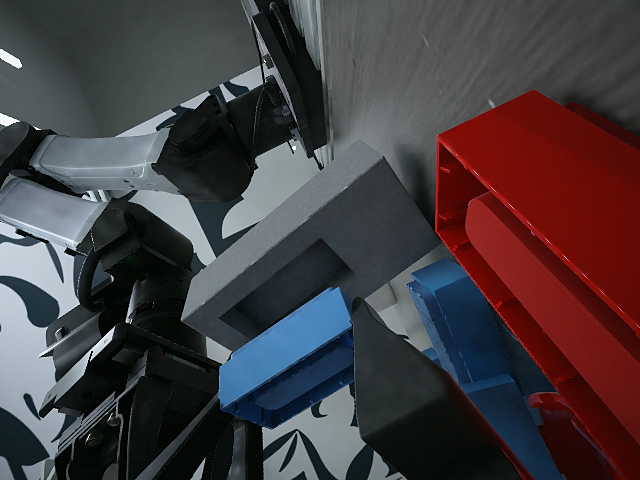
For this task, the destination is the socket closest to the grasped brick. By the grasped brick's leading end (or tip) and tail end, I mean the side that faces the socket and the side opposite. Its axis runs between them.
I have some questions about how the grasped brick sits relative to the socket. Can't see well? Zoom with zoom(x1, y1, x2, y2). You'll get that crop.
zoom(200, 150, 470, 420)
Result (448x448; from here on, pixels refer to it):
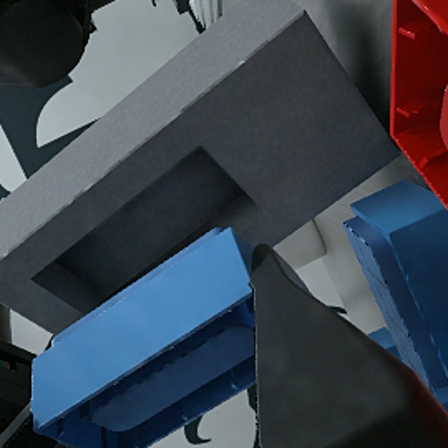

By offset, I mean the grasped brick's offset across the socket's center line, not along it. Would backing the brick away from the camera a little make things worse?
Yes

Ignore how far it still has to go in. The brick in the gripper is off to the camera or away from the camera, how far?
Away from the camera, 4.0 mm.

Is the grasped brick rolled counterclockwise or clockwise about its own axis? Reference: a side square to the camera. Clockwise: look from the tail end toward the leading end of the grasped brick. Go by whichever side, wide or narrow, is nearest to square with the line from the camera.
Counterclockwise

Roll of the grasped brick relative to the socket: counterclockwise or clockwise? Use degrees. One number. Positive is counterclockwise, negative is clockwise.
-1.5

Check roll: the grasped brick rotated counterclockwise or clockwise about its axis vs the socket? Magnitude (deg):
1.5° clockwise

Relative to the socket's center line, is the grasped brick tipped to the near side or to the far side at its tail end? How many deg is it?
6.2° to the far side
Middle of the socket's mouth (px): (149, 245)
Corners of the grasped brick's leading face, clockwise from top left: (46, 340), (221, 221), (272, 269), (111, 373)
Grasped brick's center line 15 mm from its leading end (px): (171, 353)
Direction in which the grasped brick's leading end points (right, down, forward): [-0.22, -0.57, 0.79]
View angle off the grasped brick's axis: 52.9°
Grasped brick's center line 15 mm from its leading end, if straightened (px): (169, 349)
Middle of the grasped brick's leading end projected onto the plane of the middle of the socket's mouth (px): (152, 255)
